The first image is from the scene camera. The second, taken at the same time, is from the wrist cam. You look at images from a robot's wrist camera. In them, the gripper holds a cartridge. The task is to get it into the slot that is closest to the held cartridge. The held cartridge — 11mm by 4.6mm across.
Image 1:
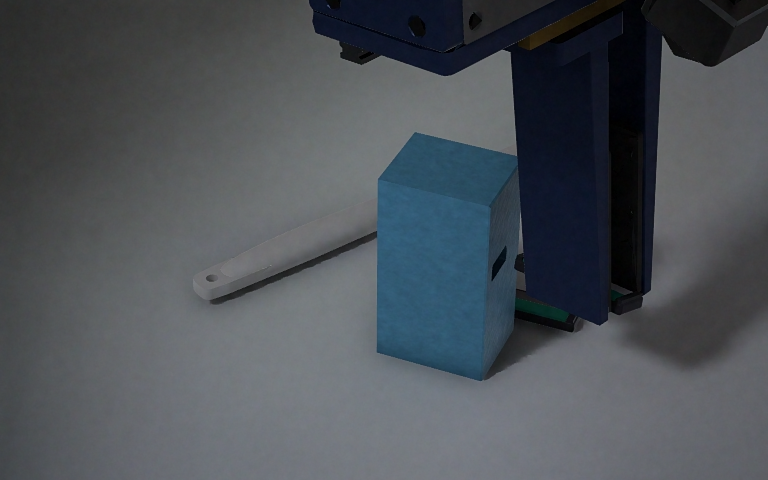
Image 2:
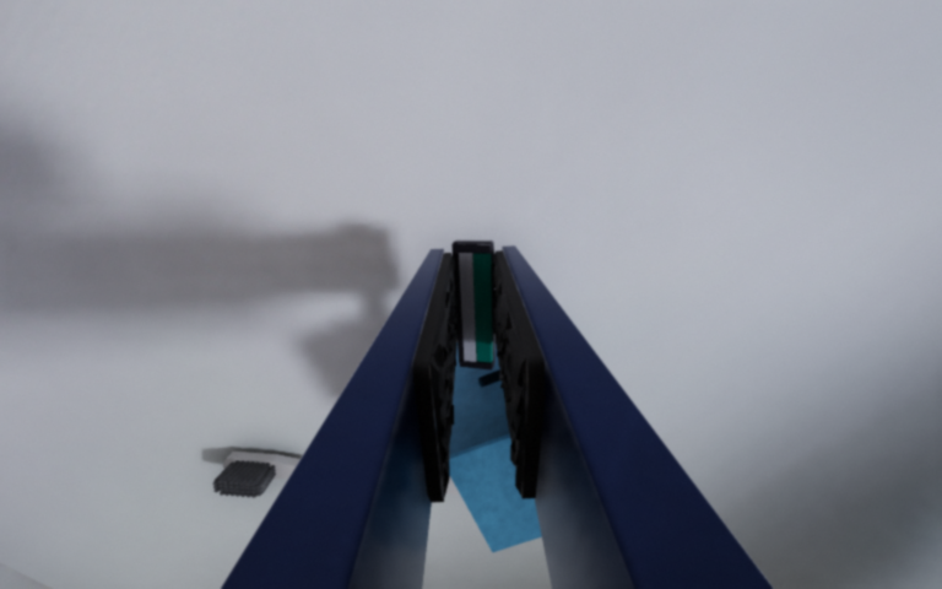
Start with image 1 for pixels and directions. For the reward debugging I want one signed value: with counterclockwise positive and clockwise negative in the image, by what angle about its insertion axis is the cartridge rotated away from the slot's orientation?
-16°

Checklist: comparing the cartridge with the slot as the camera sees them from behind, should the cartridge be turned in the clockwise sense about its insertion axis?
No

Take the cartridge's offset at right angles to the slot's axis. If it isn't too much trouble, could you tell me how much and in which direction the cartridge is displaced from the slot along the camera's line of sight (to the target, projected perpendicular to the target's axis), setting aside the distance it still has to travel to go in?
2.9 mm away from the camera

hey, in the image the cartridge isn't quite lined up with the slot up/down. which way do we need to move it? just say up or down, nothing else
down

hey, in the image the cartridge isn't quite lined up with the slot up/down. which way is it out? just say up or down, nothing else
up

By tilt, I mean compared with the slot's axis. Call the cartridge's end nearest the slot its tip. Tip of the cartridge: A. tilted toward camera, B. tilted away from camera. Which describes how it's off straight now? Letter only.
B

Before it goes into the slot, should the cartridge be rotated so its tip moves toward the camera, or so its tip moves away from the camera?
It should be rotated so its tip moves toward the camera.

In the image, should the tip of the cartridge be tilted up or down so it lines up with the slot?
down
